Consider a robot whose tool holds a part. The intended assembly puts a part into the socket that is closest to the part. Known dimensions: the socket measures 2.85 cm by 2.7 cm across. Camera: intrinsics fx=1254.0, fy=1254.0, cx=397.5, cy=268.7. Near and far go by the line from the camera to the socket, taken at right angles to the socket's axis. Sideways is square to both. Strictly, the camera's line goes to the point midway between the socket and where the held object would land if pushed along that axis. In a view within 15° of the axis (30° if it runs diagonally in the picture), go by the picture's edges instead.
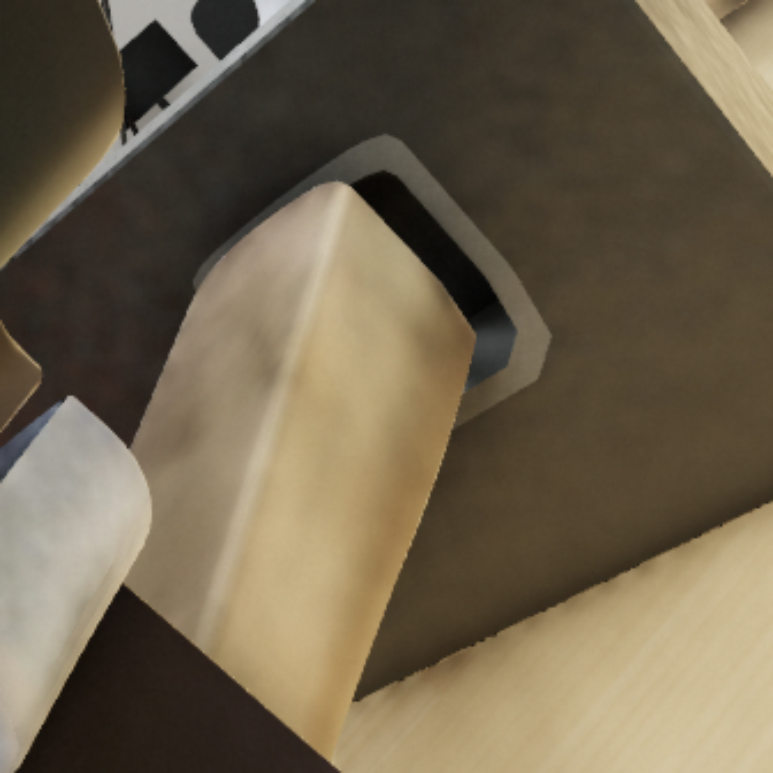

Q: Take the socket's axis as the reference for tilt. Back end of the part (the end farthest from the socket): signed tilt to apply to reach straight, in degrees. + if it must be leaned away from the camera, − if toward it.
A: -4°
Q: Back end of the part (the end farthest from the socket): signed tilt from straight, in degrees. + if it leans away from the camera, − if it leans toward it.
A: 4°
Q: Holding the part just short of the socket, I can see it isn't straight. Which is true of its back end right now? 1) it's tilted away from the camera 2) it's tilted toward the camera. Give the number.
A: 1
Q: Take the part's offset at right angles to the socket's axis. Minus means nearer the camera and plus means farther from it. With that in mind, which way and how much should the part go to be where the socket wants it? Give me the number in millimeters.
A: +1.8 mm
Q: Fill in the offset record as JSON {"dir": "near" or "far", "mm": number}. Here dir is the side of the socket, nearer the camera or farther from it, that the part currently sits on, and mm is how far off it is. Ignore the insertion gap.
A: {"dir": "near", "mm": 1.8}
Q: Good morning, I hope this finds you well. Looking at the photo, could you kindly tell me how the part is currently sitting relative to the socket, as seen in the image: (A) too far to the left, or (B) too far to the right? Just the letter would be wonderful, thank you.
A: A
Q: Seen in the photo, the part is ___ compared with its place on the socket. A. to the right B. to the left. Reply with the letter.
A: B
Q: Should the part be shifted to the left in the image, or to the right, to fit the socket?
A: It should be shifted to the right.
